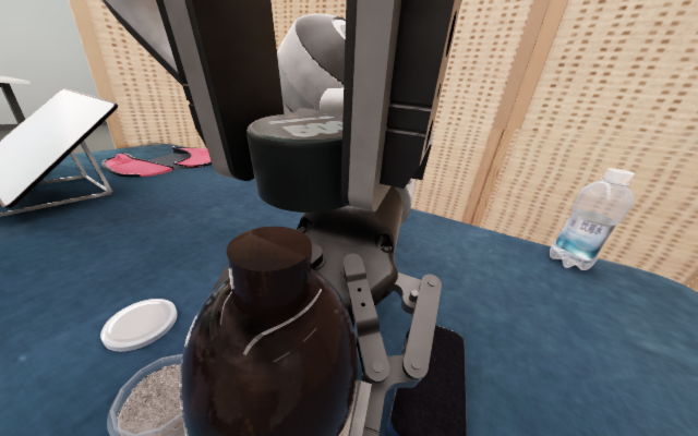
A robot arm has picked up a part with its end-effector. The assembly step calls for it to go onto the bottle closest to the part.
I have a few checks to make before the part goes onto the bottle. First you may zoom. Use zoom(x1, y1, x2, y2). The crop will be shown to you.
zoom(100, 30, 420, 350)
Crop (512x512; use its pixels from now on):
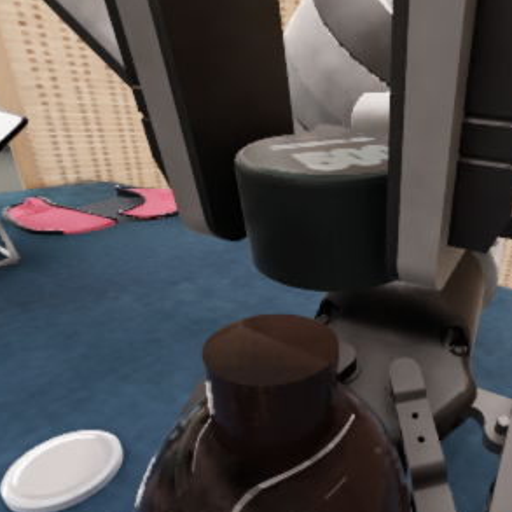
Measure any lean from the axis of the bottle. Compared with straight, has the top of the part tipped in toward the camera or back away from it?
It has tipped 5 degrees in toward the camera.
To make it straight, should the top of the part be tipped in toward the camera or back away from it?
It should be tipped 5 degrees back away from the camera.
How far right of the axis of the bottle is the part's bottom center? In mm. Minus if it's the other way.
11.6
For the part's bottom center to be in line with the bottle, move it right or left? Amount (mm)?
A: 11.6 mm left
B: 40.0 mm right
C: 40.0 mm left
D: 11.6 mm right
A
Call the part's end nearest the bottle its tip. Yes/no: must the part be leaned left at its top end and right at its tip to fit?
no
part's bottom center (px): [339, 248]
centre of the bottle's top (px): [273, 344]
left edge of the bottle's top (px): [202, 347]
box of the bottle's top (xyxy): [201, 313, 338, 386]
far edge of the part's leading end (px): [333, 216]
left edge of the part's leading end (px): [251, 252]
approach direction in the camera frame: [-0.09, 0.89, 0.45]
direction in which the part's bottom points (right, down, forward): [-0.04, 0.84, 0.54]
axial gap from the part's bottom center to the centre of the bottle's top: 19.6 mm
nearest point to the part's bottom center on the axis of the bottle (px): [267, 243]
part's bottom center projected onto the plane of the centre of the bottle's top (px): [336, 346]
